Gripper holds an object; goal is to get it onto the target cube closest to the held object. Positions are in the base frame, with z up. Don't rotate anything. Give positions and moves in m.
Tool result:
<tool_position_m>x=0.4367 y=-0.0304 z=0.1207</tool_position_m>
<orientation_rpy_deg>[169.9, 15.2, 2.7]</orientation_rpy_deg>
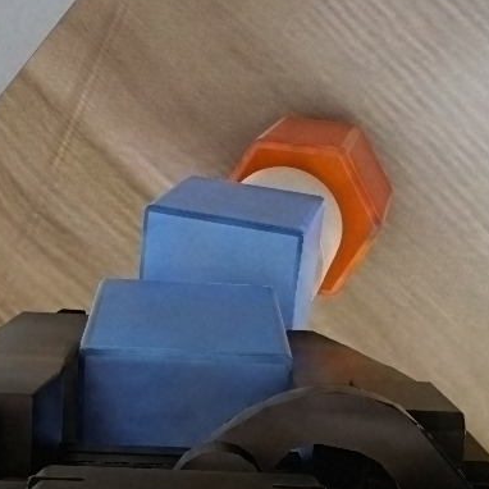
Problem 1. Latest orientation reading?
[169.9, 15.2, 2.7]

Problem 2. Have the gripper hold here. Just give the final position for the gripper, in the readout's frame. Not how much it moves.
x=0.4367 y=-0.0304 z=0.1207
